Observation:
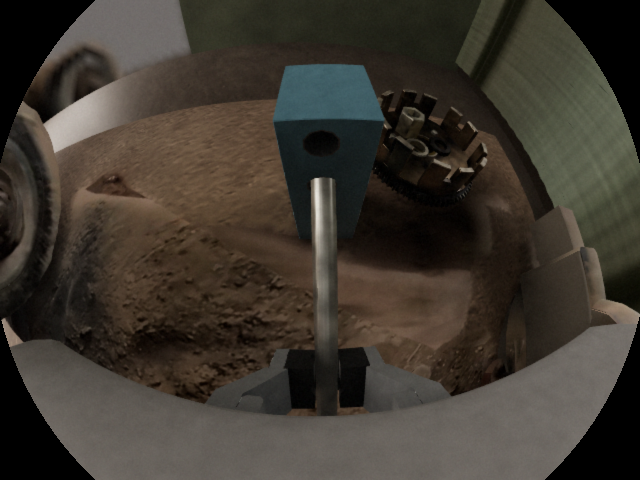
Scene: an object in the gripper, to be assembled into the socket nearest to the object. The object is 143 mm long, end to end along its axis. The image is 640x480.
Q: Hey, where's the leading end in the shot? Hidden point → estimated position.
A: (322, 180)

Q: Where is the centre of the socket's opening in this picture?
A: (321, 144)

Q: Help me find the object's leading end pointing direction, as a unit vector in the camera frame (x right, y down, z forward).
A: [-0.02, -1.00, 0.01]

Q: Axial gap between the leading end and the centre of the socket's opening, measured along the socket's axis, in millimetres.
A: 19.8 mm

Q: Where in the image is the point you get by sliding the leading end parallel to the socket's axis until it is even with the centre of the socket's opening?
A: (321, 143)

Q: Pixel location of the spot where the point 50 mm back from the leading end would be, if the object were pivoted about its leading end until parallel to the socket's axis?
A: (326, 330)

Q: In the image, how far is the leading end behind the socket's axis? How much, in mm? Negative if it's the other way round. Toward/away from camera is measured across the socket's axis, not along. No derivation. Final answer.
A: -0.3

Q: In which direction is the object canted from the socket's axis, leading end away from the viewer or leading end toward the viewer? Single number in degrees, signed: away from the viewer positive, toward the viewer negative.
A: -22
